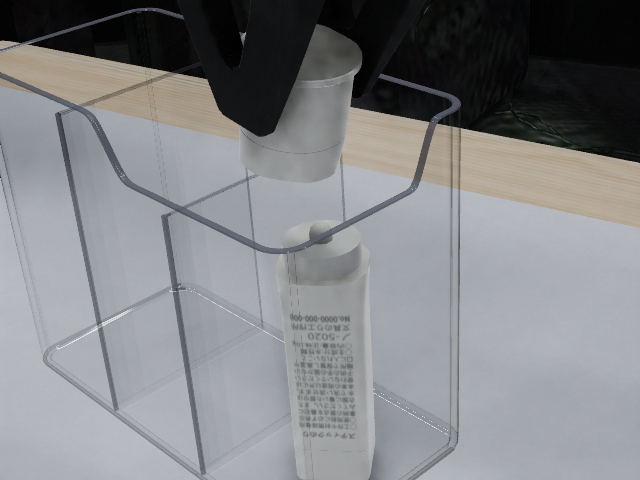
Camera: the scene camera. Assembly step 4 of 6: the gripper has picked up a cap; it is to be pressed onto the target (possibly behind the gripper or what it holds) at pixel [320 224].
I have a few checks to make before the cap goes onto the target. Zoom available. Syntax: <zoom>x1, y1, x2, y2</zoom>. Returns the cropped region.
<zoom>140, 40, 410, 310</zoom>
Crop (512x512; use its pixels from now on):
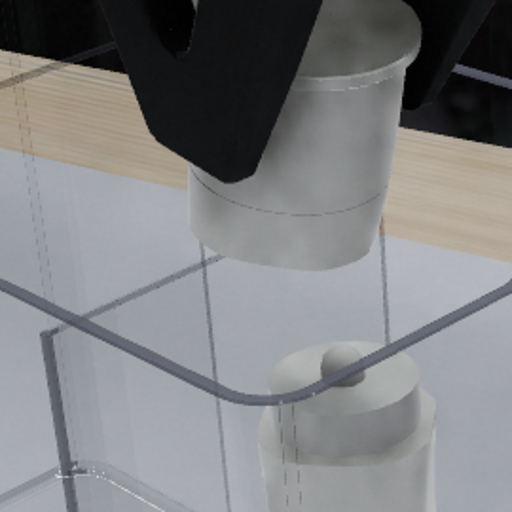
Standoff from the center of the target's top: 19.6 mm
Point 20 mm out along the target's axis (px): (331,203)
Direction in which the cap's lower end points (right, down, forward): [-0.09, 0.79, 0.61]
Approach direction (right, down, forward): [0.06, 0.87, 0.48]
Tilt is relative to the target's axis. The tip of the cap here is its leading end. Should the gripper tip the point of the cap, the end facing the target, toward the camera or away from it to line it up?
Toward the camera
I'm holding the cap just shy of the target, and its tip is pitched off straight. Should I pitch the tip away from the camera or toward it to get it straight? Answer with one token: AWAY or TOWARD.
TOWARD
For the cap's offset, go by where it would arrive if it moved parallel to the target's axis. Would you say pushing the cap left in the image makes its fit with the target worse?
Yes
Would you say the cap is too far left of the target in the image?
Yes
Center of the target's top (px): (341,349)
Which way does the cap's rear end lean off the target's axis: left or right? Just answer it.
Right
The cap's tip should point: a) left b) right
b
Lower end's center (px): (285,214)
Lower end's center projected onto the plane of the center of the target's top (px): (297,359)
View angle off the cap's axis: 57°
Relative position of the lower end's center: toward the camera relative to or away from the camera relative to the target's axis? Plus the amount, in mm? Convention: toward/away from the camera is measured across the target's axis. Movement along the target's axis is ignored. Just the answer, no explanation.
1.7 mm toward
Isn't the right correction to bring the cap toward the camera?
No
